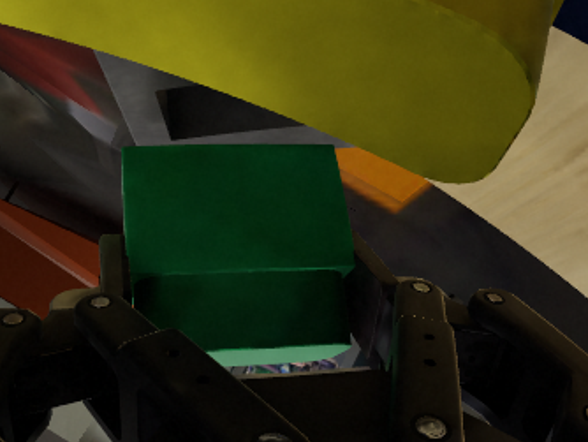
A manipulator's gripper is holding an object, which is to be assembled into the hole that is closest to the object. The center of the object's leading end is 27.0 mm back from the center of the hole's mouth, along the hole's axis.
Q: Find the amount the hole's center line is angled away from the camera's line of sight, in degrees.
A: 57 deg
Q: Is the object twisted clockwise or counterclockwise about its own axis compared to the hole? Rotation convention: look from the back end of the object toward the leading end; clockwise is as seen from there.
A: clockwise
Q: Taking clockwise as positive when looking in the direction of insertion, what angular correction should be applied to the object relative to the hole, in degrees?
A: -13°
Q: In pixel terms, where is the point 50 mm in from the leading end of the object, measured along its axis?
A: [241, 328]
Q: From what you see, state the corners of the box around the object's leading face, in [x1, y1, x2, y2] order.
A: [121, 144, 335, 194]
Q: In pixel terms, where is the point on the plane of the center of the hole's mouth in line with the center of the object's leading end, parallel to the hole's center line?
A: [214, 97]
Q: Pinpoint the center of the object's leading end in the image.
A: [223, 169]
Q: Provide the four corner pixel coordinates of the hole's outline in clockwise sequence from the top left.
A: [154, 90], [355, 68], [344, 122], [170, 140]
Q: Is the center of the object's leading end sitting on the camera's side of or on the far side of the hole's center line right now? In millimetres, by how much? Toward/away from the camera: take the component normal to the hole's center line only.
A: camera's side, 8.8 mm
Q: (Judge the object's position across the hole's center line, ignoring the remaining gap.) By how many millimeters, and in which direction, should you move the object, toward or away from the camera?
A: 8.8 mm away from the camera
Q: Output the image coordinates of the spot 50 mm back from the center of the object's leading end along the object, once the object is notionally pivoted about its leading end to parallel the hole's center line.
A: [239, 329]
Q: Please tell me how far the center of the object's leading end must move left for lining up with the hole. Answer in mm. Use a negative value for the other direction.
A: -13.7
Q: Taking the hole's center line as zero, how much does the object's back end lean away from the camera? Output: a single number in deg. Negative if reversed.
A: -1
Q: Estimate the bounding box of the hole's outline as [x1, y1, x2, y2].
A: [154, 68, 355, 140]
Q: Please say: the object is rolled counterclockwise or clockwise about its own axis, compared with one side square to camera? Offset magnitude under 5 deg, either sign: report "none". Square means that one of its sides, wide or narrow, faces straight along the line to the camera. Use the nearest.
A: clockwise
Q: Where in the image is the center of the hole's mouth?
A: [257, 105]
